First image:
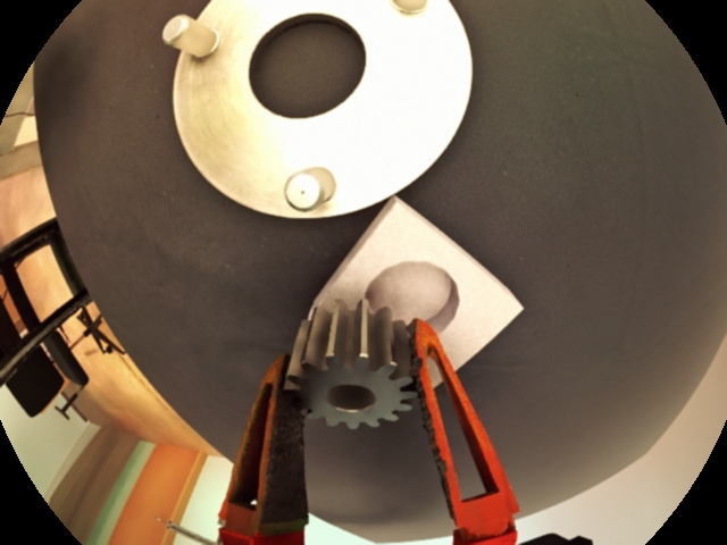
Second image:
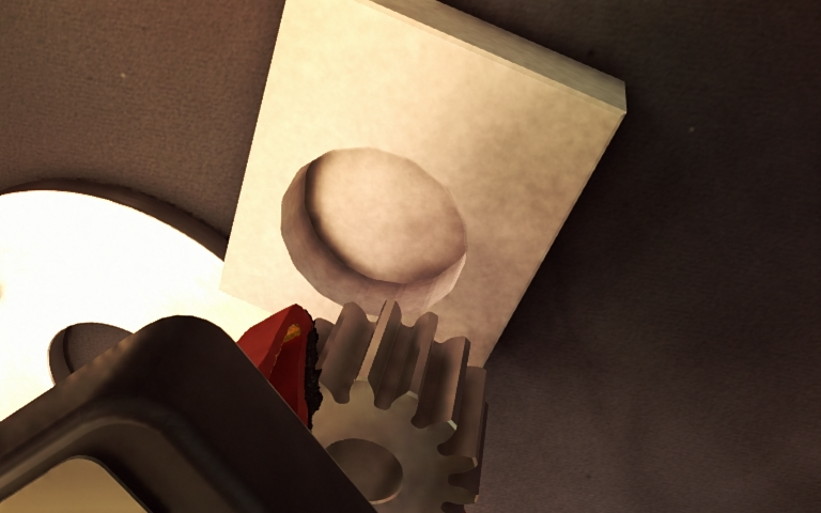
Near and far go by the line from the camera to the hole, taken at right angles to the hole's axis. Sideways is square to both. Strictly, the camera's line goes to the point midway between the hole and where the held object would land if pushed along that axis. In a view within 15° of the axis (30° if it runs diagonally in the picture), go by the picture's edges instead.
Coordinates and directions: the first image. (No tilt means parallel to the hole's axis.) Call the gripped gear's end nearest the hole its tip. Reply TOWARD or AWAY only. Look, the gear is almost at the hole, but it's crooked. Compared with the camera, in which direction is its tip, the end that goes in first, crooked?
TOWARD

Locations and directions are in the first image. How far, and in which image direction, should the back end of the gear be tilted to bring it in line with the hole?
2° to the left

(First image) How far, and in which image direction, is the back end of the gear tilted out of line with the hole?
2° to the right

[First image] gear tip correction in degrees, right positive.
2

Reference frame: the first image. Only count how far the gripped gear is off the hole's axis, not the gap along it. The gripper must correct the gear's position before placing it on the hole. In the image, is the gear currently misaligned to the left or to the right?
To the left

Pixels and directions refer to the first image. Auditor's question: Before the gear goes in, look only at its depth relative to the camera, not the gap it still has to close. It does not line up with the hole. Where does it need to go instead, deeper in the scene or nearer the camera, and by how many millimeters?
Nearer the camera, 1.6 mm
